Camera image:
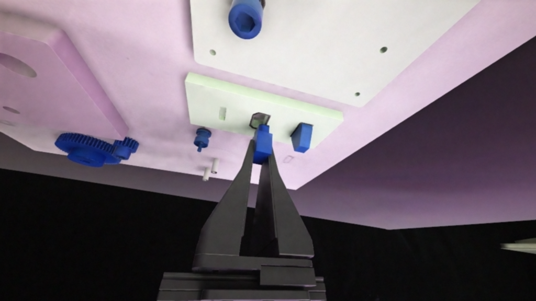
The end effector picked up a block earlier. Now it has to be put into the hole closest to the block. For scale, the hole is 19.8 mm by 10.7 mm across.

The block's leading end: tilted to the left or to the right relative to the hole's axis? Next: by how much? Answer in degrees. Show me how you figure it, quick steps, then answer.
Leading end at [261, 129]
20 mm back along its center line: [259, 151]
If it were straight, that would be at [259, 151]
The difference has a component of 0.5 px to the right
At about 1.3 px/mm, that's 0.5 / 1.3 = 0.4 mm
Its rear end leans asin(0.4 / 20) = 1° that way, so its leading end points to the left
=> left, 1°

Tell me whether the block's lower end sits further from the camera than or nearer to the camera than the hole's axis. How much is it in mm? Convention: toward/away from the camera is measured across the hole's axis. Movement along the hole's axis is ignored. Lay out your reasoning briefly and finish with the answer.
Leading end at [261, 129], hole at [259, 121]
Gap along the axis ≈ 4.3 mm
Pushed straight in, it lands at [261, 125]
Its miss has a component of 3.6 px further from the camera
Scale that way ≈ 0.72 px/mm
Offset = 3.6 / 0.72 = 5.0 mm
=> further, 5.0 mm

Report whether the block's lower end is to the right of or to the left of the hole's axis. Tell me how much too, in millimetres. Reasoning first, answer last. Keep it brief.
Leading end at [261, 129], hole at [259, 121]
Gap along the axis ≈ 4.3 mm
Pushed straight in, it lands at [261, 125]
Its miss has a component of 3.0 px to the right
Scale that way ≈ 1.22 px/mm
Offset = 3.0 / 1.22 = 2.5 mm
=> right, 2.5 mm
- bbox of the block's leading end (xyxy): [254, 123, 269, 136]
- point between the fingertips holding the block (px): [260, 145]
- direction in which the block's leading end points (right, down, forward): [0.04, -0.87, 0.49]
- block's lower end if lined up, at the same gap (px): [258, 126]
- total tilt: 2°
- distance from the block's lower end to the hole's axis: 5.5 mm
